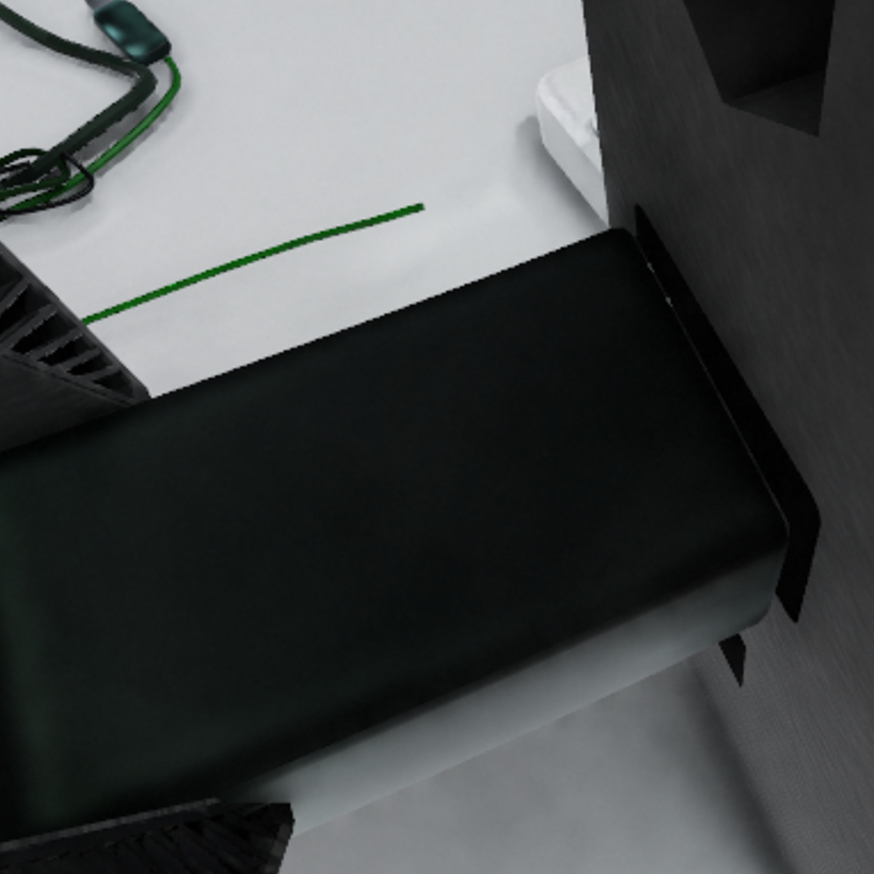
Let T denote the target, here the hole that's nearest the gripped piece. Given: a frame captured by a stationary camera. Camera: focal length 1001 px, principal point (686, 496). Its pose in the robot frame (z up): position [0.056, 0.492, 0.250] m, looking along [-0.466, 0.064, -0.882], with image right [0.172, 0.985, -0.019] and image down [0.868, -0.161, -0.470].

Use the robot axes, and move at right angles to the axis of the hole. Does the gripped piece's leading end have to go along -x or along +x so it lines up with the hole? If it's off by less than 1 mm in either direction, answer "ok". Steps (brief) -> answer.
Move down in the image ≈ -0.2 mm, along [0.84, 0.22, -0.49]
Move farther from the camera ≈ -3.0 mm, along [-0.48, -0.13, -0.87]
x: -0.2 × 0.84 + -3.0 × -0.48 = 1.3 mm
Final answer: +x
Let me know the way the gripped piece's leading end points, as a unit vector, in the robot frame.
[-0.26, 0.97, 0.01]
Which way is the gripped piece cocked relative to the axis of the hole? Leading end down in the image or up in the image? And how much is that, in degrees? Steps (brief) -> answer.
Leading end at (706, 426)
50 mm back along its center line: (348, 574)
If it were straight, that would be at (347, 572)
The difference has a component of 2.6 px down in the image
At about 7.96 px/mm, that's 2.6 / 7.96 = 0.3 mm
Its tail end leans asin(0.3 / 50) = 0° that way
Final answer: 0°
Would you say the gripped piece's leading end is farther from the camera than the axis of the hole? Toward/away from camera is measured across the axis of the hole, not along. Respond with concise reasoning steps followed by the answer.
Leading end at (706, 426), hole at (717, 420)
Gap along the axis ≈ 1.1 mm
Pushed straight in, it lands at (713, 424)
Its miss has a component of 5.2 px farther from the camera
Scale that way ≈ 1.77 px/mm
Offset = 5.2 / 1.77 = 2.9 mm
Final answer: yes
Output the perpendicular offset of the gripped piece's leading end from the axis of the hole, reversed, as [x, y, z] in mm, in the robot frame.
[1.2, 0.3, 2.7]
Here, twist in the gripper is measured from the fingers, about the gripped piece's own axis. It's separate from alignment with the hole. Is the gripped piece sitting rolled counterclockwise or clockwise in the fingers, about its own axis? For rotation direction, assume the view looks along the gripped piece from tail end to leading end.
counterclockwise
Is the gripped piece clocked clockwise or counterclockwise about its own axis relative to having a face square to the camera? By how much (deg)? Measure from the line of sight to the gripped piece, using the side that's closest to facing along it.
counterclockwise, 24°
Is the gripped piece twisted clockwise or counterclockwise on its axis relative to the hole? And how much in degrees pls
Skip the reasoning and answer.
clockwise, 5°
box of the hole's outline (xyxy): [633, 193, 823, 631]
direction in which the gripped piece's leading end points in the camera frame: [0.91, -0.38, 0.18]
